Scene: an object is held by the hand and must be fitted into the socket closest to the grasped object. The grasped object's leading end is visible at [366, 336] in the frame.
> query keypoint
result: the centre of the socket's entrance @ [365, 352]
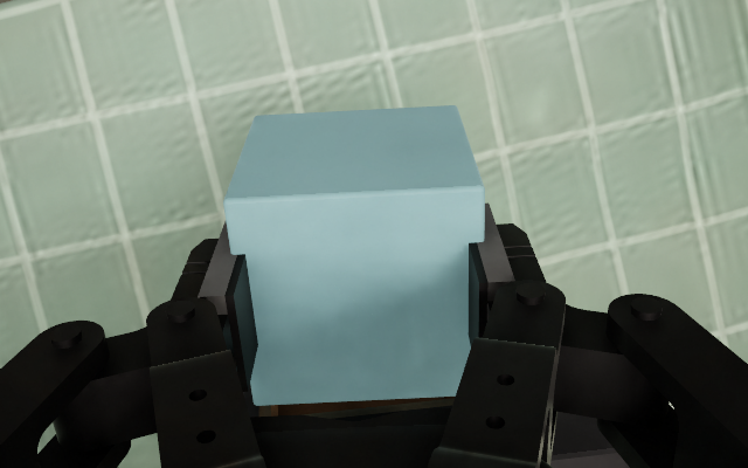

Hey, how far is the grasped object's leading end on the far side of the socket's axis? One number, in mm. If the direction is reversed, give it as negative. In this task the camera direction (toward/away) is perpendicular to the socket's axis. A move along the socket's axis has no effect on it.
-15.6
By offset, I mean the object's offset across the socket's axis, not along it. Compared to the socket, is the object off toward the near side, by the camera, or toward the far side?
Toward the near side, 15.6 mm.
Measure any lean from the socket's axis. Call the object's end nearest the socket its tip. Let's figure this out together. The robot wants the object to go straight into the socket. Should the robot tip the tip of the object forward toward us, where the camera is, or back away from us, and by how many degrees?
Forward toward us, 5 degrees.
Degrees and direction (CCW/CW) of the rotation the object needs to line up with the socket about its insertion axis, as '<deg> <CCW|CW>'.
7 CCW
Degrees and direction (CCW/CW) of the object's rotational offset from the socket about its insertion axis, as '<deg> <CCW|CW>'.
7 CW
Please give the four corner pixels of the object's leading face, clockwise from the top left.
[275, 288], [457, 279], [482, 396], [253, 407]
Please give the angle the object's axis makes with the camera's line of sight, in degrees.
55
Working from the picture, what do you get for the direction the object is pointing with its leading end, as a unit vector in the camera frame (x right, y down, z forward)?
[0.05, 0.89, 0.46]
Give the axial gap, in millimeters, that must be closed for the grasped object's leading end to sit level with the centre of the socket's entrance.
13.7 mm
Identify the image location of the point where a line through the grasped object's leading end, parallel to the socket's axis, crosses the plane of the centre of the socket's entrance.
[369, 383]
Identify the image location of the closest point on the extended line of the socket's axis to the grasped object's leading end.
[363, 307]
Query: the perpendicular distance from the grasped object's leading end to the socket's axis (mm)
15.6
